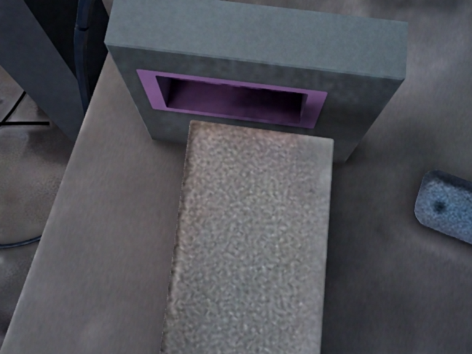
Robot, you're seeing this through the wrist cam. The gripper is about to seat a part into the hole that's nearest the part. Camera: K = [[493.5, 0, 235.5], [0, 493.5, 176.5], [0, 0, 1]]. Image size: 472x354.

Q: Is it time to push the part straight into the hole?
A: Not yet. Tilt the part's tail end 3 degrees to the near side, pivoting on its leading end. Move the part 13.6 mm left and 1.7 mm to the far side. Then slide it straight in.

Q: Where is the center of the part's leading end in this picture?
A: [260, 139]

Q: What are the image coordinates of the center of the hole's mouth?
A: [232, 101]

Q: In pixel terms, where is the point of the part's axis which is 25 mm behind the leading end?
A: [252, 200]

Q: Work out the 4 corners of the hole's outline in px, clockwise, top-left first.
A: [155, 75], [309, 94], [299, 123], [166, 107]

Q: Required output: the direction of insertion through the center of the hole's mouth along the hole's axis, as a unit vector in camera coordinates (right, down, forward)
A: [0.13, -0.96, 0.26]

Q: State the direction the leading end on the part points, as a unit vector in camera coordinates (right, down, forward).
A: [0.14, -0.97, 0.22]

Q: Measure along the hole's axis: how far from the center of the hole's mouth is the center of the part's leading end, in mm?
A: 15.3 mm

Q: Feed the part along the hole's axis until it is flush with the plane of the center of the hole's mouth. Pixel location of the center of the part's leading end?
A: [265, 104]

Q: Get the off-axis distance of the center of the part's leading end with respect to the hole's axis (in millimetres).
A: 13.7
